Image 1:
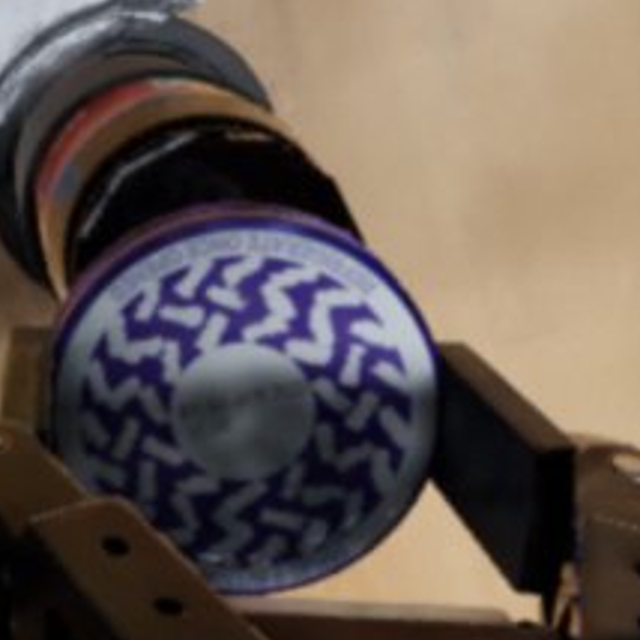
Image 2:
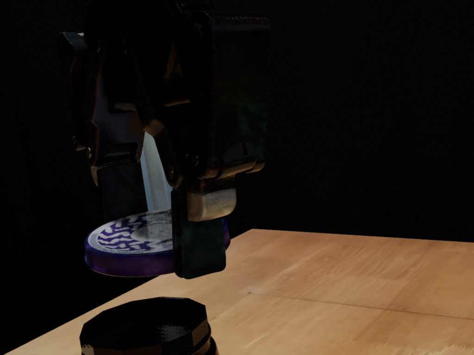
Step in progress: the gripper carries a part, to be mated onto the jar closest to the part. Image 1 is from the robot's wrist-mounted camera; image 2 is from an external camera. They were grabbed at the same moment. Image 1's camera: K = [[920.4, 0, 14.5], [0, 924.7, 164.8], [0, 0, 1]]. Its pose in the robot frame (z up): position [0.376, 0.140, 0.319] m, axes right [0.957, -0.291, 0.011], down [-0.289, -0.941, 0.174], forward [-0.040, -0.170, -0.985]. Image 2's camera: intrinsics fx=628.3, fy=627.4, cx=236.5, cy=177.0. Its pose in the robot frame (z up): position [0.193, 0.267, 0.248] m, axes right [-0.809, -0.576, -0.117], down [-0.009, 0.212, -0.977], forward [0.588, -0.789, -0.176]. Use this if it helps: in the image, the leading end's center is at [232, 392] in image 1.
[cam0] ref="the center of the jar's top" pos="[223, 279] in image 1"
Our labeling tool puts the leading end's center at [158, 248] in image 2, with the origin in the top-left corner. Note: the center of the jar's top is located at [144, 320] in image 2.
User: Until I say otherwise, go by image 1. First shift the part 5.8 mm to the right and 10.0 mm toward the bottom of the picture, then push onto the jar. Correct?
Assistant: Not yet. That move goes the wrong way. Swing the part's rear end 4° to the right, pivoting on its leading end. Move the part 5.8 mm to the right and 10.0 mm toward the top of the picture. Then guide it straight on.

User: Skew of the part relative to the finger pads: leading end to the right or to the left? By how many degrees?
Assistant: Right, 1°
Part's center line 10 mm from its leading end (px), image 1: [244, 417]
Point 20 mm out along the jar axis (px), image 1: [248, 311]
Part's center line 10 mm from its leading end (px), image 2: [156, 228]
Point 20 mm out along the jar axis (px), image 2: [138, 280]
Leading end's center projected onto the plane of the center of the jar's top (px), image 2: [168, 316]
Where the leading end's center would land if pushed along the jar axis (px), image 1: [193, 325]
